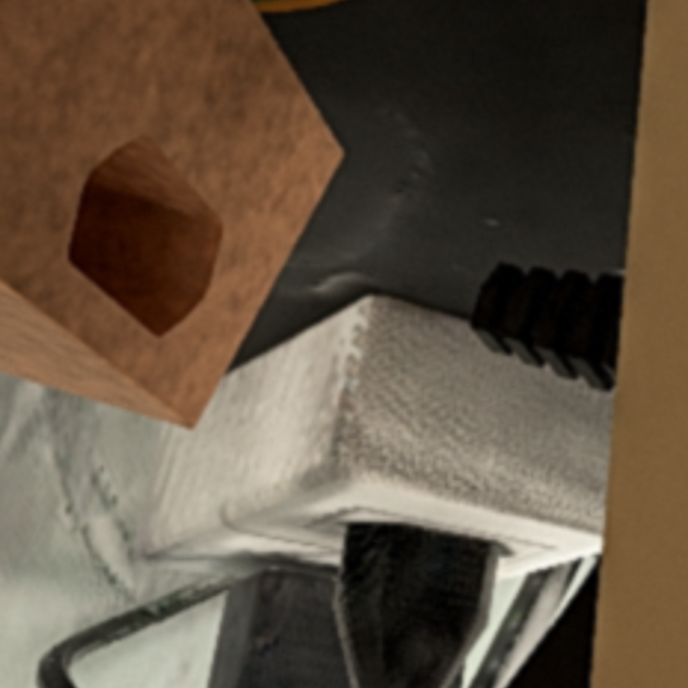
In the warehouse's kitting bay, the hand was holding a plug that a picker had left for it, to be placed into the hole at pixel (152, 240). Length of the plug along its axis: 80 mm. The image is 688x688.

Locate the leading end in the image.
x=496, y=307

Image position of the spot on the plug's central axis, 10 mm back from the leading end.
x=570, y=325

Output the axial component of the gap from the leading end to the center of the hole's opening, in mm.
29.6

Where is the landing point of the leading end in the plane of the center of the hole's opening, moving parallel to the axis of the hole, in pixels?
x=266, y=238

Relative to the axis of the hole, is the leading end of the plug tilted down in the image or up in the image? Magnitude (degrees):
3° down

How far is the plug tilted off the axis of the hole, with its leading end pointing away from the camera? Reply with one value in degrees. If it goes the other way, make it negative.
10

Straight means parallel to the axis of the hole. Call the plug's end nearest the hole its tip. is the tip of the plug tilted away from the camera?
yes

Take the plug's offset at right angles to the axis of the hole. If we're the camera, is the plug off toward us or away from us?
away from us

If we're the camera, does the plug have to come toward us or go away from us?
toward us

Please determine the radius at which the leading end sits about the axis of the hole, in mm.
21.0
